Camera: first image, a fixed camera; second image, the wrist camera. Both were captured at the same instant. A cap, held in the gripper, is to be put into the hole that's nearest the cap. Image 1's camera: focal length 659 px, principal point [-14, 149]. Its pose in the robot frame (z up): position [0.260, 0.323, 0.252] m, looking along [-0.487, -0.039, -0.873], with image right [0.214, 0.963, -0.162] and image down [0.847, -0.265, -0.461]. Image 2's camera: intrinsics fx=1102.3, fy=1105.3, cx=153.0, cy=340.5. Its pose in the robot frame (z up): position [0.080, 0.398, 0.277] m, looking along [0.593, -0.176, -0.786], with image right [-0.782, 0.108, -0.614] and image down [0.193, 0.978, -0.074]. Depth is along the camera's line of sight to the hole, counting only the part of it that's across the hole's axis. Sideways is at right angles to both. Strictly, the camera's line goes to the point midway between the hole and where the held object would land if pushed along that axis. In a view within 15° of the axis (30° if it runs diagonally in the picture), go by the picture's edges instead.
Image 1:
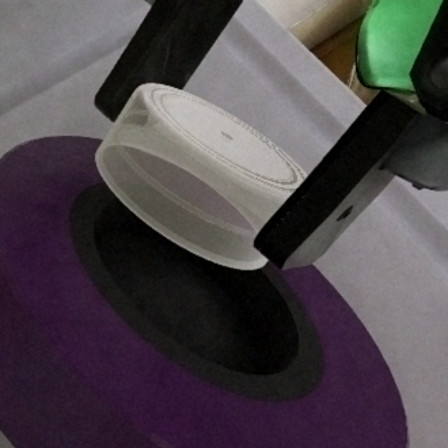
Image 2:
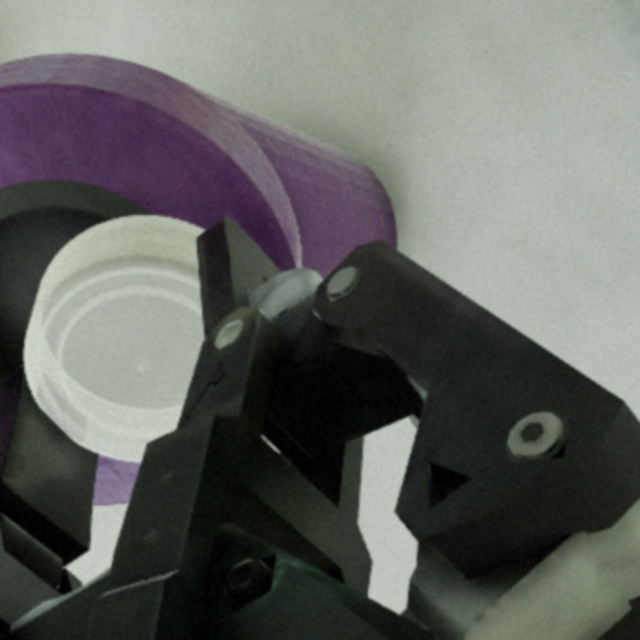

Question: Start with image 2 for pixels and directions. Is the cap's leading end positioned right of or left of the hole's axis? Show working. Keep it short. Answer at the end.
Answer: Leading end at [148, 319], hole at [64, 317]
Gap along the axis ≈ 5.5 mm
Pushed straight in, it lands at [151, 306]
Its miss has a component of 78.7 px right
Scale that way ≈ 4.99 px/mm
Offset = 78.7 / 4.99 = 15.8 mm
So: right

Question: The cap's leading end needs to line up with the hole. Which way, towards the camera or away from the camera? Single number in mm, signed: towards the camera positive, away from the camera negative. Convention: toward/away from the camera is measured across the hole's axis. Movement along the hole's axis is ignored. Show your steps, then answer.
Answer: Image 2: leading end at [148, 319], hole at [64, 317]
Image 1: leading end at [180, 200], hole at [195, 275]
Let g be the gap along the axis, d the offset away from image 2's camera, and s the offset to the right in image 2
s ≈ 15.8 mm
In image 2 it looks -5.9 mm out along the axis: 0.5 g + 0.86 d - 0.06 s = -5.9
In image 1 it looks 11.1 mm out along the axis: 0.88 g + 0.12 d + 0.47 s = 11.1
Solving: g = 5.4 mm, d = -8.9 mm
So: -8.9

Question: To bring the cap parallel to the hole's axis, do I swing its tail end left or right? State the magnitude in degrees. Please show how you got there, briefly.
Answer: Leading end at [148, 319]
10 mm back along its center line: [145, 345]
If it were straight, that would be at [141, 344]
The difference has a component of 4.2 px right
At about 5.35 px/mm, that's 4.2 / 5.35 = 0.8 mm
Its tail end leans asin(0.8 / 10) = 5° that way, so its leading end points left
So: left, 5°

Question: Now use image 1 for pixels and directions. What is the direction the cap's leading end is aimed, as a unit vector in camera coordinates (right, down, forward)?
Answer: [-0.43, 0.80, 0.43]

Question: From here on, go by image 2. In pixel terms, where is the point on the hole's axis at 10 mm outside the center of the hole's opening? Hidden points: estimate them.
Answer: [54, 341]

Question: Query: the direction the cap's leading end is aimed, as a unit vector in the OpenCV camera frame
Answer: [0.05, -0.50, 0.86]

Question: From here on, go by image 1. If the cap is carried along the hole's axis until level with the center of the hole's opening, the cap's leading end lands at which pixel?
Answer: [167, 218]

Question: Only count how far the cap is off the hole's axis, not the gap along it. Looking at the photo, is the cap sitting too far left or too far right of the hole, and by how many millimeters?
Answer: Too far left, 11.9 mm

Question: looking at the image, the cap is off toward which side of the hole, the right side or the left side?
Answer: the left side
